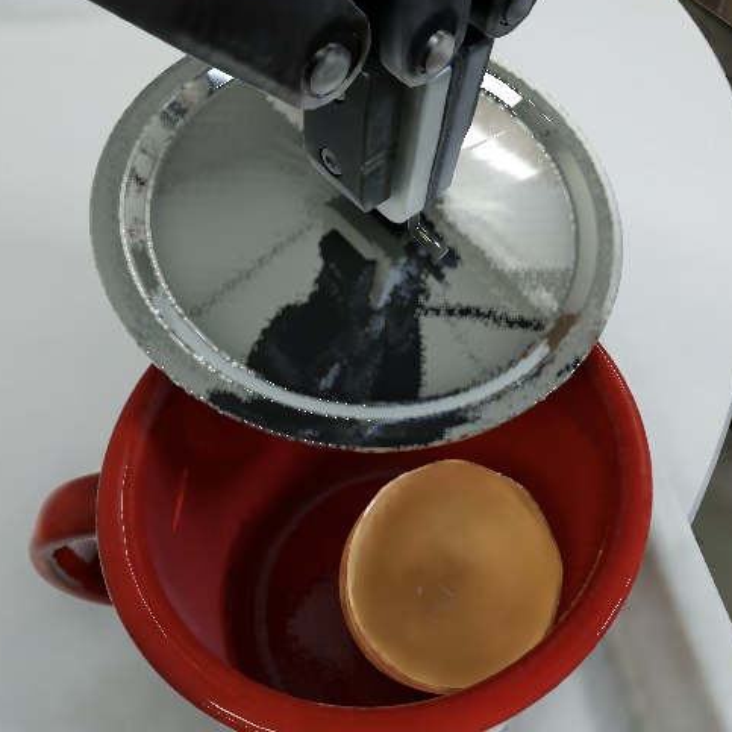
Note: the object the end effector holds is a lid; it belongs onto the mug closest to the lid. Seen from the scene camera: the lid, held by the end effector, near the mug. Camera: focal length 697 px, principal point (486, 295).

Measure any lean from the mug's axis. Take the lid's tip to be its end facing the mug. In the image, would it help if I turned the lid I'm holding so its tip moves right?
Yes
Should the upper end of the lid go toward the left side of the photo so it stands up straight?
Yes
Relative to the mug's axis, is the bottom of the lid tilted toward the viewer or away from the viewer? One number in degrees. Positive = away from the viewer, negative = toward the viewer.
12
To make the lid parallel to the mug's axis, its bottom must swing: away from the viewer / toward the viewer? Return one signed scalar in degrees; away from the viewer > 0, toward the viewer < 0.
-12
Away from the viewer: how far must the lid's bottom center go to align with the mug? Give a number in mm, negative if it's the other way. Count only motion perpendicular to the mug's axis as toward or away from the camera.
-44.1
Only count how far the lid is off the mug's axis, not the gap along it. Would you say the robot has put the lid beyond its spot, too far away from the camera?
Yes
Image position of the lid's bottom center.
(378, 209)
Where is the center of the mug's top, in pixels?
(389, 436)
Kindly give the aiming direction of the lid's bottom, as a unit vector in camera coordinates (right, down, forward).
[-0.21, 0.48, 0.85]
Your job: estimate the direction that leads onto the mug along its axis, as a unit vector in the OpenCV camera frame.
[-0.09, 0.66, 0.75]
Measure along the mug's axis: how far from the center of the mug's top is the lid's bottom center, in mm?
12.3 mm
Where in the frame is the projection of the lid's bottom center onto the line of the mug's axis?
(388, 397)
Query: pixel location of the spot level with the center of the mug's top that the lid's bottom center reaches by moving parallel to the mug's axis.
(379, 252)
